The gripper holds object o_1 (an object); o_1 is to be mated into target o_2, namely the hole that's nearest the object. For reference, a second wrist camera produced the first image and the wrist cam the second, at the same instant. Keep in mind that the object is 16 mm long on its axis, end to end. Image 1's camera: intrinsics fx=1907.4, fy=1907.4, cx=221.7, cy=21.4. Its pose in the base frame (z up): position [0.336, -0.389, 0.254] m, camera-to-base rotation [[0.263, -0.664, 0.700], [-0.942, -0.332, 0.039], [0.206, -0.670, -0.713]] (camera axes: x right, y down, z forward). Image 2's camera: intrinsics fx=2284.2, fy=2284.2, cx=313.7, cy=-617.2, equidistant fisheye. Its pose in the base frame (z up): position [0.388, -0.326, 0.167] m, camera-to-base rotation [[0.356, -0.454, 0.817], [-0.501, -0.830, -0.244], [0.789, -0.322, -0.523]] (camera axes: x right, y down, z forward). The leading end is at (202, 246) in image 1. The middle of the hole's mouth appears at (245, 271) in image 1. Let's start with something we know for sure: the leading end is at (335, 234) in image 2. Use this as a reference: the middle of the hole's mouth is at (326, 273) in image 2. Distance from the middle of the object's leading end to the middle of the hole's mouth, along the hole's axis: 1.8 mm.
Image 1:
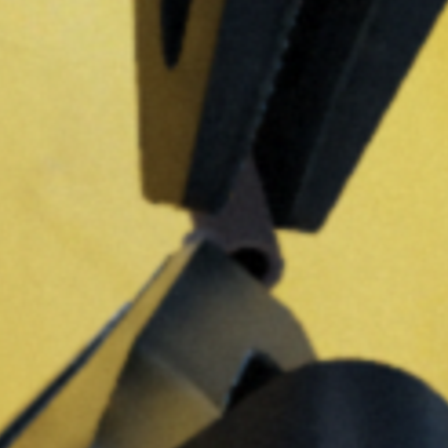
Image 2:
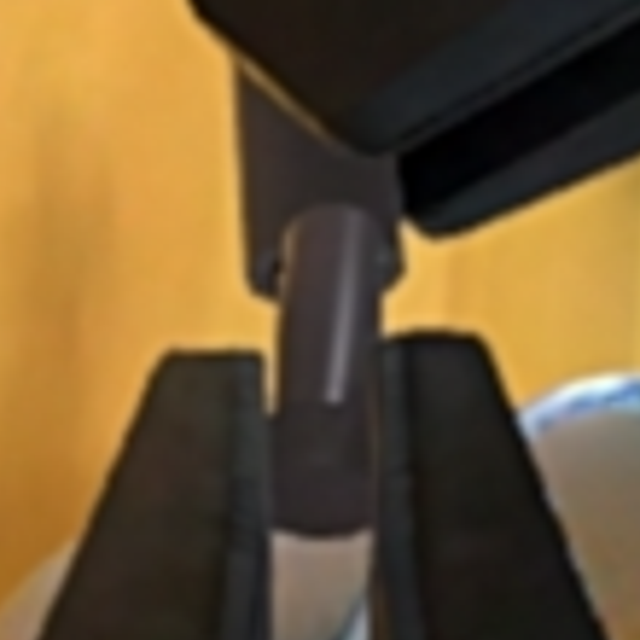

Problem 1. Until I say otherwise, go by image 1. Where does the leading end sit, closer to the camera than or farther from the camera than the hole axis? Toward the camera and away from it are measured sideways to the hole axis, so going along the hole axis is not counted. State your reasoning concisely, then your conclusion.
Image 1: leading end at (202, 246), hole at (245, 271)
Image 2: leading end at (335, 234), hole at (326, 273)
Let g be the gap along the axis, d the offset away from image 1's camera, and s the offset to the right in image 1
s ≈ -3.7 mm
In image 1 it looks -3.5 mm out along the axis: 0.67 g + 0.75 d + 0.01 s = -3.5
In image 2 it looks 0.6 mm across the axis (right is positive): -0.58 d + 0.81 s = 0.6
Solving: g = 1.8 mm, d = -6.2 mm
Final answer: Closer
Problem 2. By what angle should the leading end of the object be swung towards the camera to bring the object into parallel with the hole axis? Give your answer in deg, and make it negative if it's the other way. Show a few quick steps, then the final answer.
If it were straight, the object would be seen about 41° from end-on
It's seen about 38° from end-on
Its back end leans 41 - 38 = 3° closer to the camera, so its leading end points farther from the camera
Final answer: 3
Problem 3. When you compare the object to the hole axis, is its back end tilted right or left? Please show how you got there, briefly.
Leading end at (202, 246)
10 mm back along its center line: (197, 309)
If it were straight, that would be at (216, 311)
The difference has a component of 18.3 px left
At about 10.23 px/mm, that's 18.3 / 10.23 = 1.8 mm
Its back end leans asin(1.8 / 10) = 10° that way, so its leading end points right
Final answer: Left
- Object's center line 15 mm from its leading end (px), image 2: (318, 485)
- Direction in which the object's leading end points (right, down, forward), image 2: [0.06, -0.49, 0.87]
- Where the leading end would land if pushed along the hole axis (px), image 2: (333, 202)
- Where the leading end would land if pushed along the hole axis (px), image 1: (200, 234)
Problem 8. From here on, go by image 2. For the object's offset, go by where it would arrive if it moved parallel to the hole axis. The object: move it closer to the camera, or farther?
Farther
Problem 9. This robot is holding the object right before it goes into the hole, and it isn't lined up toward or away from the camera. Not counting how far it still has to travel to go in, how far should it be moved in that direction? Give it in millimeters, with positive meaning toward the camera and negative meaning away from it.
-7.3 mm
